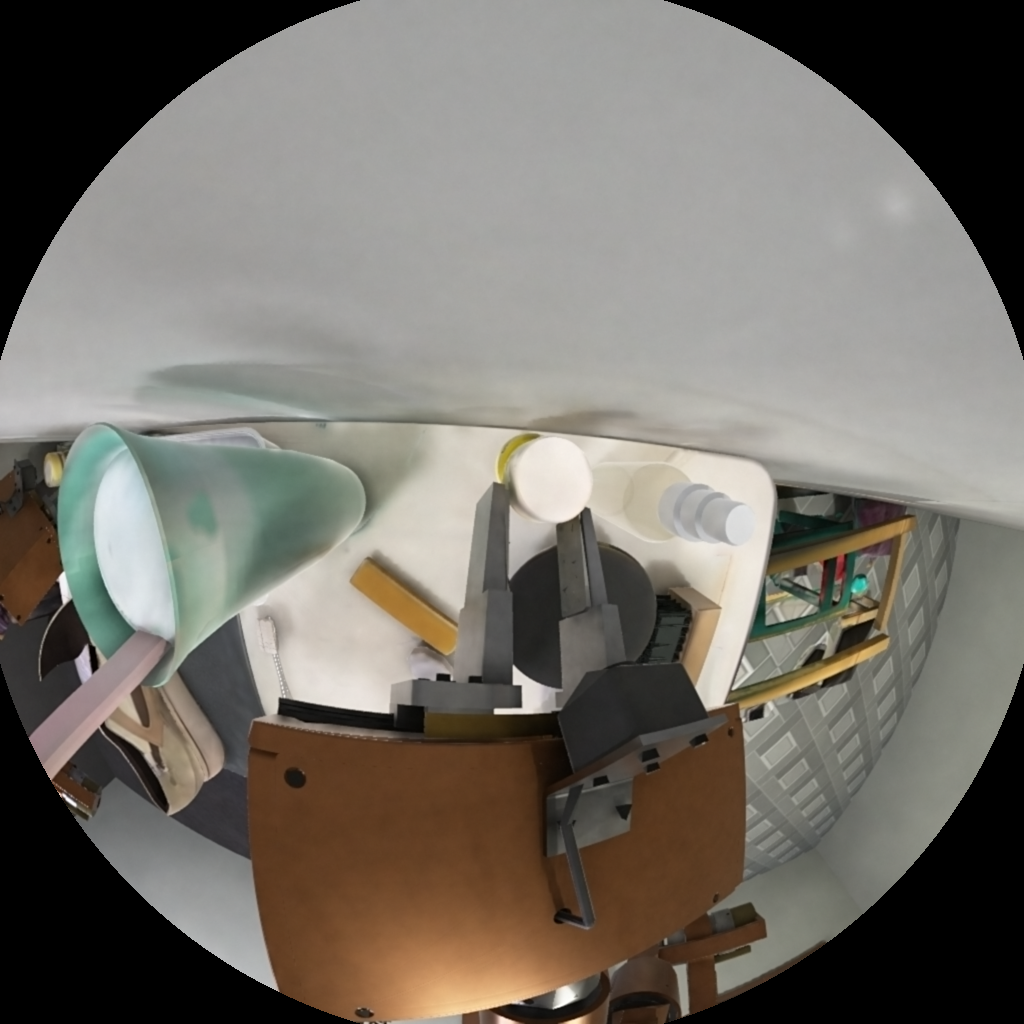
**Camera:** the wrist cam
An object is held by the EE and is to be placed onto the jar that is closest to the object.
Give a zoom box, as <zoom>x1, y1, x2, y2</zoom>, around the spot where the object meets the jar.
<zoom>480, 430, 610, 560</zoom>
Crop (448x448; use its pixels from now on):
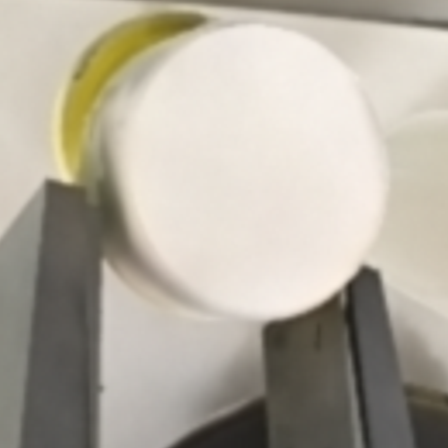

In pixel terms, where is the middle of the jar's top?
x=186, y=131

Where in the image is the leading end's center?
x=209, y=177

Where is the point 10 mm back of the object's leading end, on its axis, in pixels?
x=248, y=169

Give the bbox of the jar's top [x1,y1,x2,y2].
[85, 30, 286, 231]

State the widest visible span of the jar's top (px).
203

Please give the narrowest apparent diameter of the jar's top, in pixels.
200

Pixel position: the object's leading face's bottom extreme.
x=215, y=320

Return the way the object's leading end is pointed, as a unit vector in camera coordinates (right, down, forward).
[-0.33, 0.00, 0.94]

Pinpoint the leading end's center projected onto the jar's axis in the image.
x=203, y=133

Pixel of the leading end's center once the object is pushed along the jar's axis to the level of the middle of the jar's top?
x=191, y=169

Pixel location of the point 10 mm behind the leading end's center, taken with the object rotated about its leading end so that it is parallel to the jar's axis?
x=219, y=181

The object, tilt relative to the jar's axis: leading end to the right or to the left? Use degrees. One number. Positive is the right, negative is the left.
-18

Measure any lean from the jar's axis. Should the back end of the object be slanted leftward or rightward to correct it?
It should be slanted leftward.

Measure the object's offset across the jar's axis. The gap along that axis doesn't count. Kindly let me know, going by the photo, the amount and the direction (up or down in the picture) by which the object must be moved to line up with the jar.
Up, 4.9 mm

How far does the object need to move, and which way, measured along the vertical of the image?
4.9 mm toward the top

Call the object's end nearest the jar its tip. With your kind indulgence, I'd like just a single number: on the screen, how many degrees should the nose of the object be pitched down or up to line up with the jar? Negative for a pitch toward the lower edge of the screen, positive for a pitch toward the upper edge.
+7°

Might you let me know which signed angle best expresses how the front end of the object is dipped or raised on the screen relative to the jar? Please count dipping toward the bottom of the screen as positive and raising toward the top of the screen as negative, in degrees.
+7°

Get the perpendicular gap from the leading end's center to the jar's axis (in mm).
4.9
